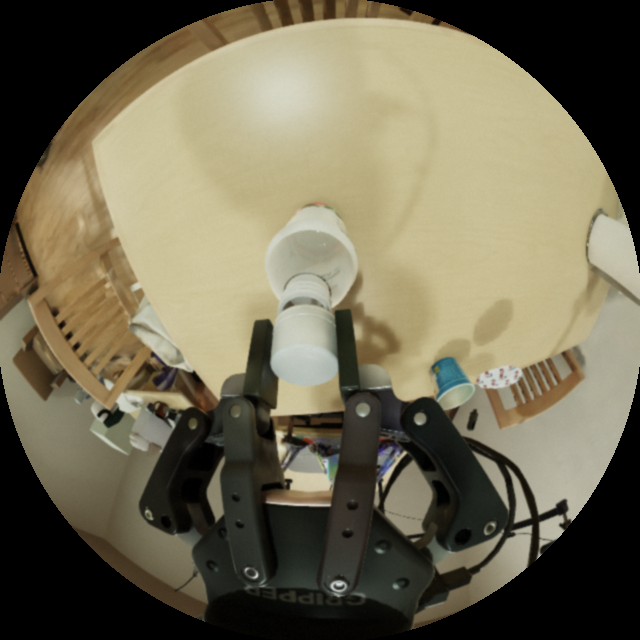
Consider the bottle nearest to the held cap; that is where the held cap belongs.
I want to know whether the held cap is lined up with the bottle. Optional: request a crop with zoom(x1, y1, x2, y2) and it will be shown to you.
zoom(250, 270, 370, 390)
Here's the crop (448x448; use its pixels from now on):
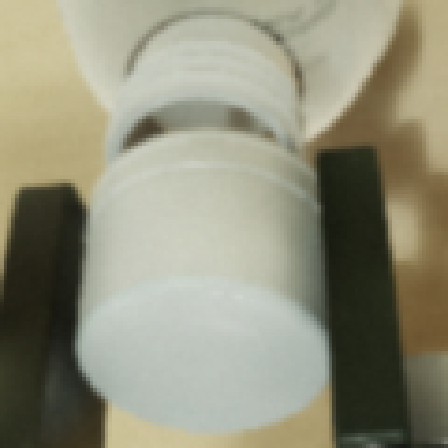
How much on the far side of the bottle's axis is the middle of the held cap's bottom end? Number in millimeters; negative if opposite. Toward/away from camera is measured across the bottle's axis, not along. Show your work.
Leading end at [213, 224], bottle at [202, 172]
Gap along the axis ≈ 2.1 mm
Pushed straight on, it lands at [214, 215]
Its miss has a component of 41.3 px away from the camera
Scale that way ≈ 6.12 px/mm
Offset = 41.3 / 6.12 = 6.7 mm
So: 6.7
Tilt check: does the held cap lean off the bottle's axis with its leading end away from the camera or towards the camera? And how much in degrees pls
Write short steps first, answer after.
If it were straight, the held cap would be seen about 39° from end-on
It's seen about 45° from end-on
Its back end leans 45 - 39 = 6° away from the camera, so its leading end points towards the camera
So: 6 degrees towards
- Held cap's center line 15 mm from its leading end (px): [207, 313]
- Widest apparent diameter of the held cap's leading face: 249 px
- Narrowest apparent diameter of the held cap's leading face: 178 px
